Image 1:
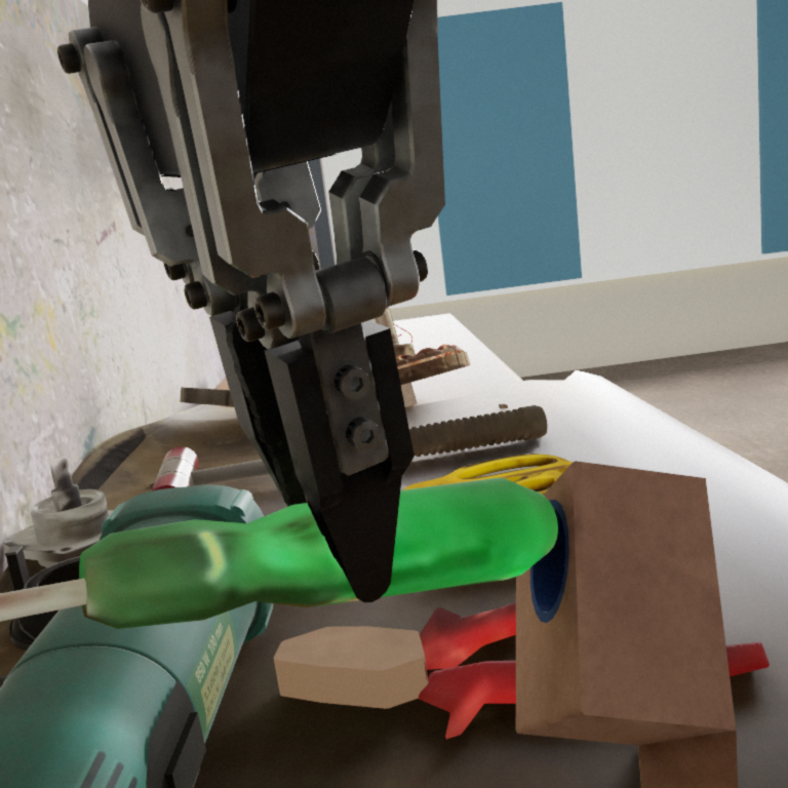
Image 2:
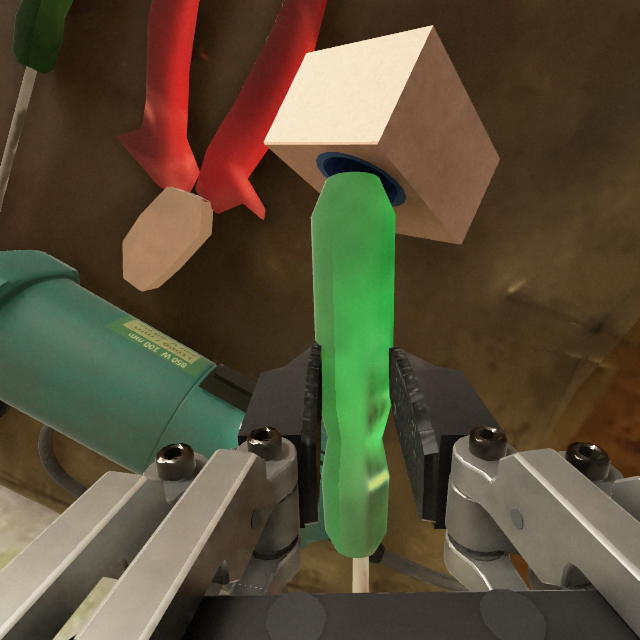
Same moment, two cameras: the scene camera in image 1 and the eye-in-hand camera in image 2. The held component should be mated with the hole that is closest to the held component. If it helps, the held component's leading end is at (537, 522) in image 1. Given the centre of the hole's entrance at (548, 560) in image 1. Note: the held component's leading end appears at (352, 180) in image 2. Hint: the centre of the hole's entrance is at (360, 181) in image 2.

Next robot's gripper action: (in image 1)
Swing the held component's back end 12.5 degrees up in the image and 22.4 degrees farther from the camera, pivoting on its leading end. Shift the held component 9 mm down in the image and 2 mm farther from the camera. Then guide it straight in.
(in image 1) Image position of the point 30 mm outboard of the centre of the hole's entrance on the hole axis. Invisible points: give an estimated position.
(433, 546)
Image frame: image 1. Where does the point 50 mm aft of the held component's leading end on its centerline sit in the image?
(362, 548)
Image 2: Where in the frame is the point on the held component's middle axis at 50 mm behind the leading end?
(353, 348)
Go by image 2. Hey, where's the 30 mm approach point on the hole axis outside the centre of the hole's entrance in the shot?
(320, 265)
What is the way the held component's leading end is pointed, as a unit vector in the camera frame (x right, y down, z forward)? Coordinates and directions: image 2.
[-0.01, -1.00, 0.00]
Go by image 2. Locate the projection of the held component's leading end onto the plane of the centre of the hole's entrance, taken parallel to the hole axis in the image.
(358, 167)
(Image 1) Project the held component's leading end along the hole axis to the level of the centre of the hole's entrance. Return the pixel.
(553, 524)
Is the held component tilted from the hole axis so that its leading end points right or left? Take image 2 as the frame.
Left
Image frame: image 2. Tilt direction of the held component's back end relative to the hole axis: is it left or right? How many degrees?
Right, 25.4 degrees
